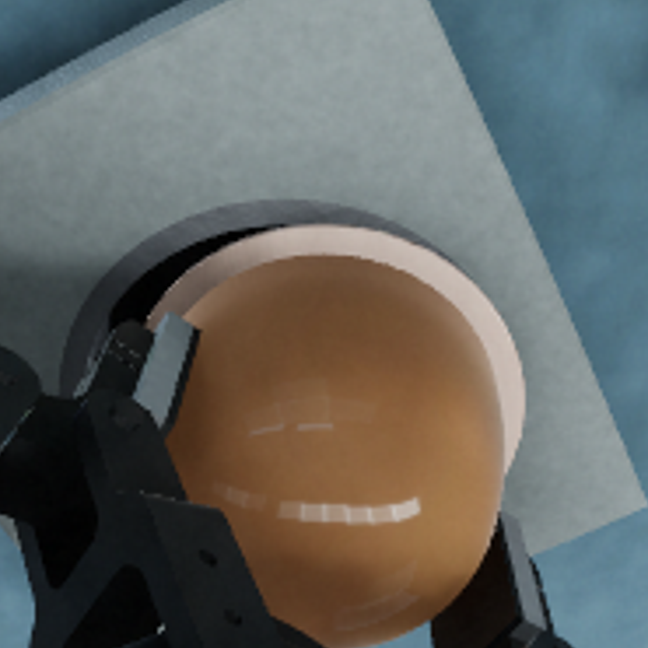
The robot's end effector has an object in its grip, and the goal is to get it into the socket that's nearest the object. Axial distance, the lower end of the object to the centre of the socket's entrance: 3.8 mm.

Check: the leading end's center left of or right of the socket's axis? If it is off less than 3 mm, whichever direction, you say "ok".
right
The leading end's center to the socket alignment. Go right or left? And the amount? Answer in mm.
7.7 mm left
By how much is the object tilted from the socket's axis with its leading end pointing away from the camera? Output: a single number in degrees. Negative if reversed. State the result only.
3
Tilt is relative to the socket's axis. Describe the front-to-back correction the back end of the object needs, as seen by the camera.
Leaning away from the camera
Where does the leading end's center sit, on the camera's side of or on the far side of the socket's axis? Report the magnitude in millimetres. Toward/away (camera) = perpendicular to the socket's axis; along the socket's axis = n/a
3.6 mm to the camera's side
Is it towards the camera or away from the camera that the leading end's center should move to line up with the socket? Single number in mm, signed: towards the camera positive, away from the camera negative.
-3.6
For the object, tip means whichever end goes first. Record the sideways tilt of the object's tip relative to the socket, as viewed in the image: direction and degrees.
Right, 2°
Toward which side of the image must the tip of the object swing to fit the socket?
Left
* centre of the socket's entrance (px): [287, 416]
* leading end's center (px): [325, 411]
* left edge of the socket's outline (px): [84, 414]
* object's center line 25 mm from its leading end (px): [324, 479]
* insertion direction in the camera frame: [-0.07, -0.40, 0.91]
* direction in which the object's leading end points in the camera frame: [-0.04, -0.36, 0.93]
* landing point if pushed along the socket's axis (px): [324, 402]
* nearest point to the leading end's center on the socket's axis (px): [287, 426]
